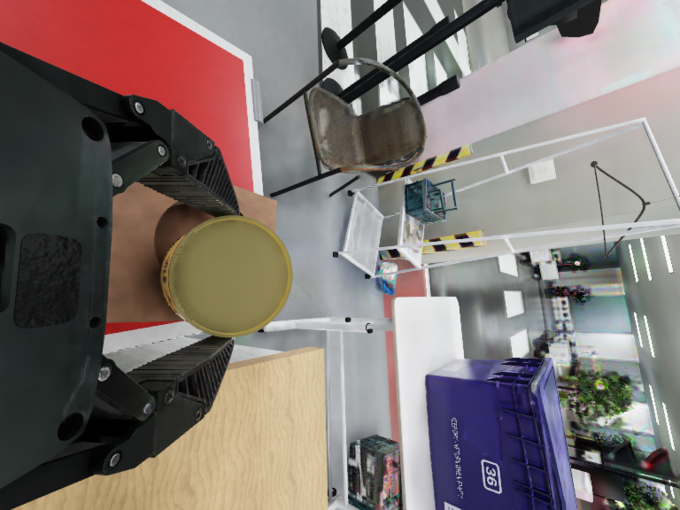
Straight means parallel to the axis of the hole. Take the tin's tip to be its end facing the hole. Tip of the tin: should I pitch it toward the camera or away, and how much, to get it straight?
Toward, 12°

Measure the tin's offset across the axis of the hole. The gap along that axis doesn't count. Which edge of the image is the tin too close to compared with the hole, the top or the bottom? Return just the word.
bottom

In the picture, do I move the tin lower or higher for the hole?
Move it higher in the picture.
